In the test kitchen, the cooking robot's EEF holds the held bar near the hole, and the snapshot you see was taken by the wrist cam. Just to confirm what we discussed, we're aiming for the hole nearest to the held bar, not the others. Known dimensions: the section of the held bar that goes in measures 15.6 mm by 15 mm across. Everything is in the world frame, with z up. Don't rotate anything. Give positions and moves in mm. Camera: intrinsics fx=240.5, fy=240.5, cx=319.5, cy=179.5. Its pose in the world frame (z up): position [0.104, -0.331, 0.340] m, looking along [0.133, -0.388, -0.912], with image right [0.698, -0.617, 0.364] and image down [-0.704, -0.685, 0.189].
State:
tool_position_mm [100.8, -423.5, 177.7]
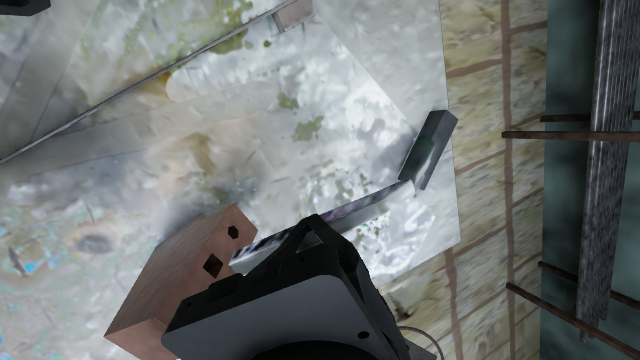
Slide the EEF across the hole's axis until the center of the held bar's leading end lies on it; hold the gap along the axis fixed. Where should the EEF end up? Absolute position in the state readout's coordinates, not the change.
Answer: [106.5, -424.0, 168.2]
